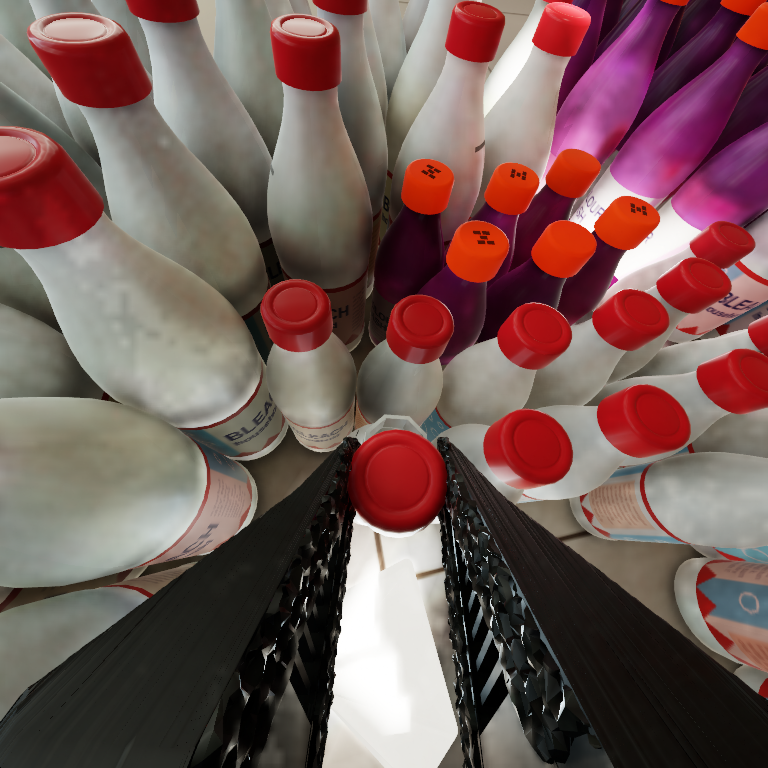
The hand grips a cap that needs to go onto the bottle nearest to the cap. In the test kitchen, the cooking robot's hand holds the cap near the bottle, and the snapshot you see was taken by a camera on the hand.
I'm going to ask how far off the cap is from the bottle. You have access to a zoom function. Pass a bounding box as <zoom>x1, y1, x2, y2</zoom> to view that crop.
<zoom>250, 300, 550, 600</zoom>
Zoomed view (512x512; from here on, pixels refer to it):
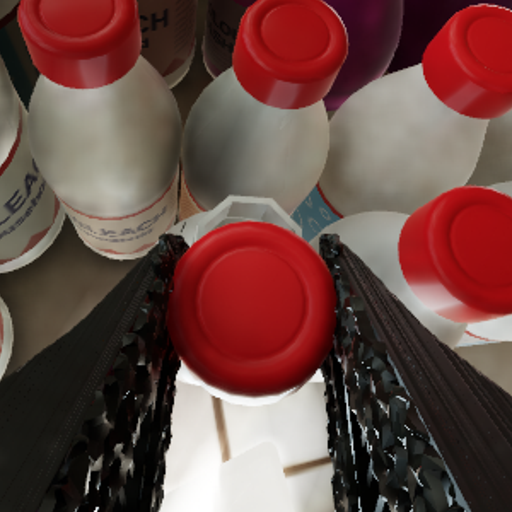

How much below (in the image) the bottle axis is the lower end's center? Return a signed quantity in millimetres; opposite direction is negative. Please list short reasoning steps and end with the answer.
Lower end at [251, 317], bottle at [249, 247]
Gap along the axis ≈ 5.5 mm
Pushed straight on, it lands at [246, 320]
Its miss has a component of 73.1 px down in the image
Scale that way ≈ 5.05 px/mm
Offset = 73.1 / 5.05 = 14.5 mm
=> 14.5

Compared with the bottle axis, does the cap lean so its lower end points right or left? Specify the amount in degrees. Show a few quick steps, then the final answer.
Lower end at [251, 317]
10 mm back along its center line: [251, 305]
If it were straight, that would be at [259, 311]
The difference has a component of 8.1 px left
At about 5.84 px/mm, that's 8.1 / 5.84 = 1.4 mm
Its top leans asin(1.4 / 10) = 8° that way, so its lower end points right
=> Right, 8 degrees
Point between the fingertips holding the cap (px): [251, 261]
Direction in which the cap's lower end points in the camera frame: [0.03, 0.50, 0.86]
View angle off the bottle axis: 16 degrees
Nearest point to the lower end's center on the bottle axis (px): [253, 241]
